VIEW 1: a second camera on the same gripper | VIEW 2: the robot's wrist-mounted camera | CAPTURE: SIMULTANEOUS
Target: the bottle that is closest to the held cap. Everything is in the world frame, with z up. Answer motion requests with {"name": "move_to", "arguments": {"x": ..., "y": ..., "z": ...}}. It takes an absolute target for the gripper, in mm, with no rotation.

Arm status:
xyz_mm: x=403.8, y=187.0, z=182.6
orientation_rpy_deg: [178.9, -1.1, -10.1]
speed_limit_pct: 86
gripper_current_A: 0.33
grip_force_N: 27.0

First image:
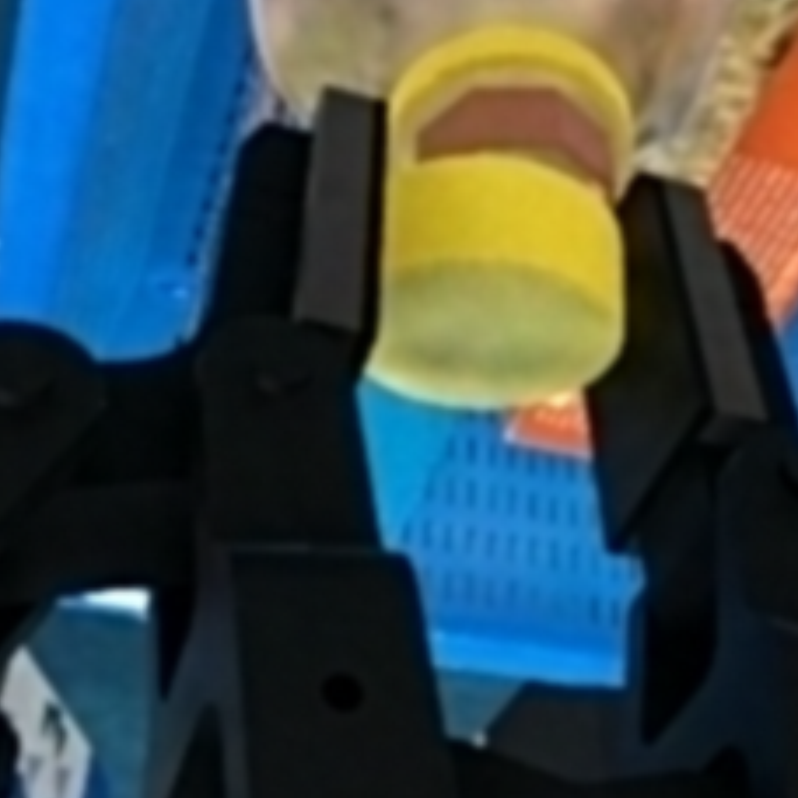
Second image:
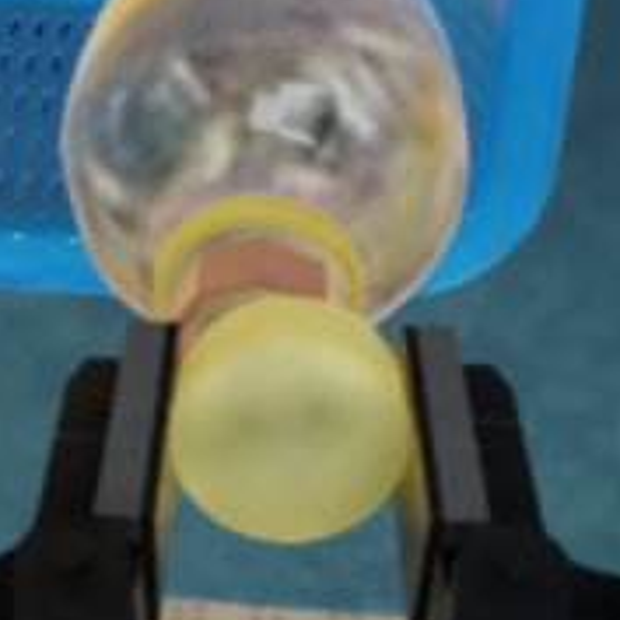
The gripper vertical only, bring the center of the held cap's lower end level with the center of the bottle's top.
{"name": "move_to", "arguments": {"x": 403.8, "y": 187.0, "z": 175.9}}
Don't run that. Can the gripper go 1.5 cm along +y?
{"name": "move_to", "arguments": {"x": 403.8, "y": 202.0, "z": 182.6}}
